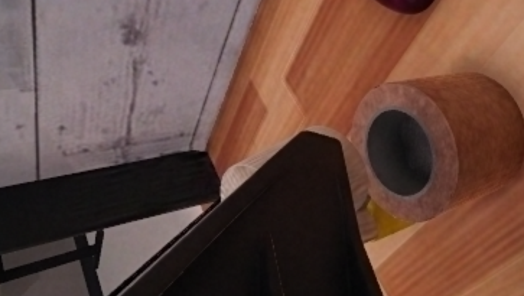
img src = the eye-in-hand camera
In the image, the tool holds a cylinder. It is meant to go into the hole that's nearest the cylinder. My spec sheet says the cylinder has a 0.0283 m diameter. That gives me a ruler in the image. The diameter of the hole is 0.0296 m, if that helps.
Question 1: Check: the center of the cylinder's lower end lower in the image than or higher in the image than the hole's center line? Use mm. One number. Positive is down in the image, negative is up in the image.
-0.7
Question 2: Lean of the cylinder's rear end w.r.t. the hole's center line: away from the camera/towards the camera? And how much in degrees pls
8° towards
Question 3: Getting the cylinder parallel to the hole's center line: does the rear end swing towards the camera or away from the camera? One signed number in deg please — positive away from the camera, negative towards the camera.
8
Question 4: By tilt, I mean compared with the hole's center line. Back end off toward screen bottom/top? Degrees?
Toward screen bottom, 12°
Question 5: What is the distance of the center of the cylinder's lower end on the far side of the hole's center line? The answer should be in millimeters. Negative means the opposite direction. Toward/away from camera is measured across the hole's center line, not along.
-0.7
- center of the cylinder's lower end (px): (329, 170)
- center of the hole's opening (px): (397, 153)
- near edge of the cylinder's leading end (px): (363, 158)
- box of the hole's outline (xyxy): [367, 109, 432, 195]
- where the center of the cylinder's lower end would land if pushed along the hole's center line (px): (398, 150)
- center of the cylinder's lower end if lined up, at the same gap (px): (329, 172)
